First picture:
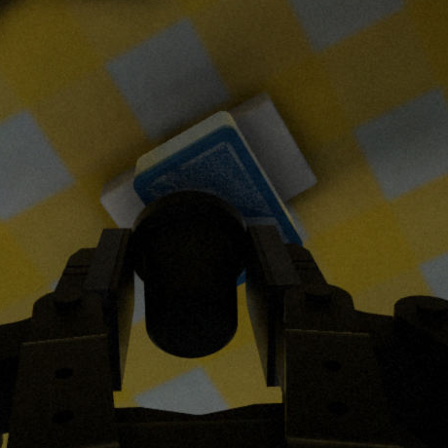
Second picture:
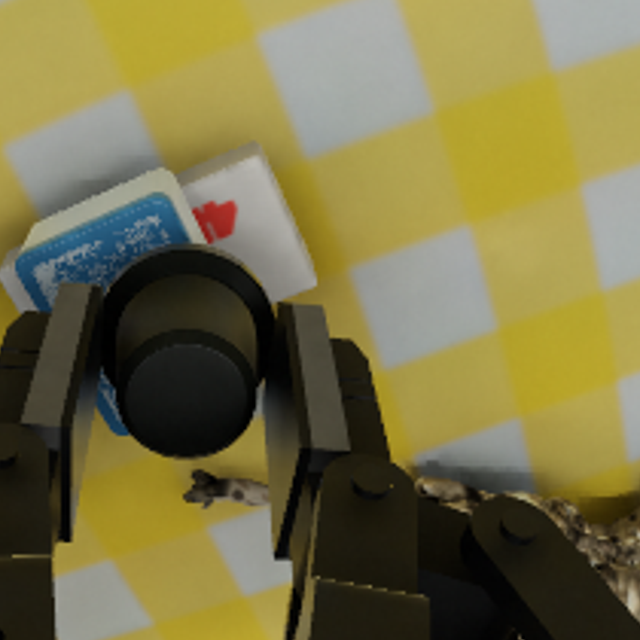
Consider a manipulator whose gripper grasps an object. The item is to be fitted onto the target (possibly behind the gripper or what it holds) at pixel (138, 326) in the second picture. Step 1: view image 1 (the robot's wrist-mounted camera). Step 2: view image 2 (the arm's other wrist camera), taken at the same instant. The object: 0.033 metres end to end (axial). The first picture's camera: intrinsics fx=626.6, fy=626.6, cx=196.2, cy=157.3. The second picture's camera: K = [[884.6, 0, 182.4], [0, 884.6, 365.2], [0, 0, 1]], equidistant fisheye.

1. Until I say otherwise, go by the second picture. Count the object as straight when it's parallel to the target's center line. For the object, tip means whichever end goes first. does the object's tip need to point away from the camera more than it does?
no
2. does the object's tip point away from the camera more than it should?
yes
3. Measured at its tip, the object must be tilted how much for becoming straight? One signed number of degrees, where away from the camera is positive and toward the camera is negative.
-10°
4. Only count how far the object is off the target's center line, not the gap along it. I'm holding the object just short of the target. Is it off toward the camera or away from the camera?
It's off toward the camera.
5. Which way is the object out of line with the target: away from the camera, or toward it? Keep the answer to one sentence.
It is out of line toward the camera.
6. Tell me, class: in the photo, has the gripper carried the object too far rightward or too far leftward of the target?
It has carried it too far rightward.
